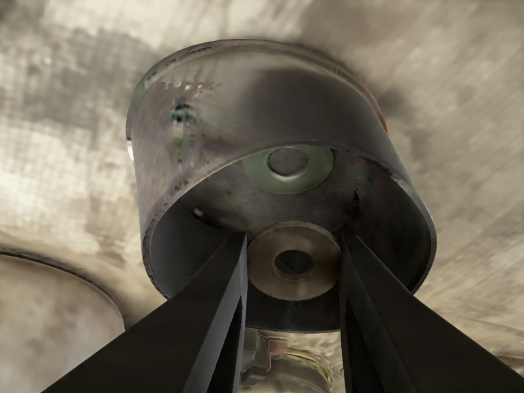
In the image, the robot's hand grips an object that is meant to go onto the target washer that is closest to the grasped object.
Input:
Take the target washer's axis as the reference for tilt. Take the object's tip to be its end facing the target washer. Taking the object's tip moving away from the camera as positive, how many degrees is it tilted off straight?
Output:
13°

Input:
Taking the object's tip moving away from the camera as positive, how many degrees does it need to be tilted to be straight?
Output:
-13°
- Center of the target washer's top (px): [288, 163]
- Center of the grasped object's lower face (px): [293, 259]
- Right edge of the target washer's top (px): [335, 161]
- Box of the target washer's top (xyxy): [242, 126, 335, 195]
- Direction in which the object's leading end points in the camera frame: [0.05, -0.56, 0.83]
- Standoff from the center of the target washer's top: 0.033 m
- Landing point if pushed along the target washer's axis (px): [290, 163]
